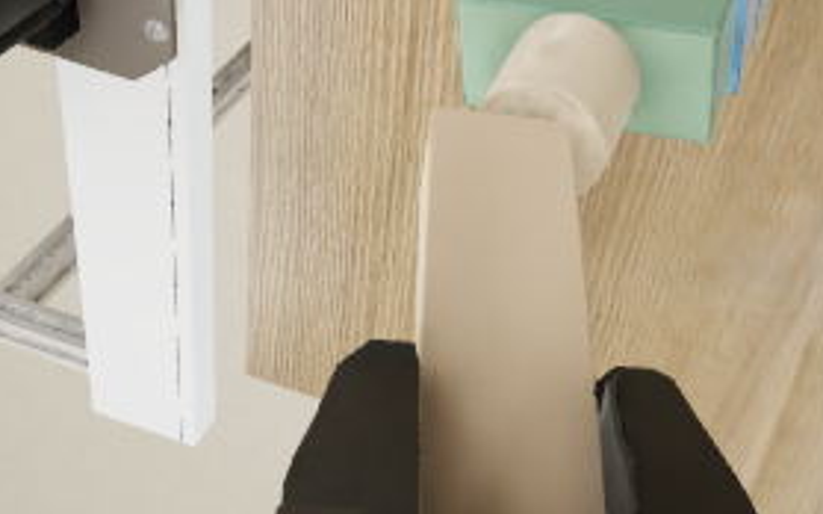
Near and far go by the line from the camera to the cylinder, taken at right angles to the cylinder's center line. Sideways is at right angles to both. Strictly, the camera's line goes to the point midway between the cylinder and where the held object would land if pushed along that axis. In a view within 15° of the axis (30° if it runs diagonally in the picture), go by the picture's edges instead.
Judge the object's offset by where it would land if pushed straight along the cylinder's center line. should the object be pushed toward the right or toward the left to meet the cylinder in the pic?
toward the right

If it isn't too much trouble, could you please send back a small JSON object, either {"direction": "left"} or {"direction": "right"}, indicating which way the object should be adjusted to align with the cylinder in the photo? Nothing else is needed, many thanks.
{"direction": "right"}

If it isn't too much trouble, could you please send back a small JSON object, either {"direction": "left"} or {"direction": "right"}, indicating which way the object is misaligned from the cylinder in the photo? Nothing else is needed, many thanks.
{"direction": "left"}

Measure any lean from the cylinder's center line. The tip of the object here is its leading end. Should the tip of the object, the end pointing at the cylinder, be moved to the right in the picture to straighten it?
Yes

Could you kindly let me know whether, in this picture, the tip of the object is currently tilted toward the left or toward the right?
The tip is tilted toward the left.
